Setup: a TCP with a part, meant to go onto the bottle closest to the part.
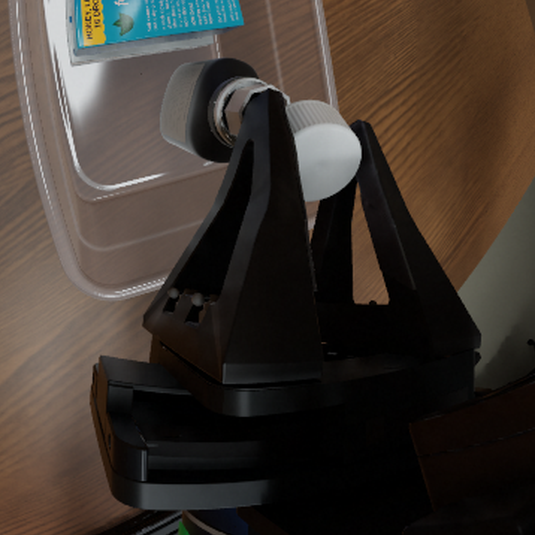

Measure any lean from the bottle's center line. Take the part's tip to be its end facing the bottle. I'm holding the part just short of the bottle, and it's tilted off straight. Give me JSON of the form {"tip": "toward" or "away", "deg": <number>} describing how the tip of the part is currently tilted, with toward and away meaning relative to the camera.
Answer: {"tip": "away", "deg": 10}
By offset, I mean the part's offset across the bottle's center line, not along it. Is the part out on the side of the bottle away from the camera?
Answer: Yes
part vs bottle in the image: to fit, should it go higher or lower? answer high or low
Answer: high
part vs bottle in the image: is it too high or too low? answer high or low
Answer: low
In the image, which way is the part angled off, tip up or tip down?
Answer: Tip up
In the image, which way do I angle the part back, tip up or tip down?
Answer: Tip down
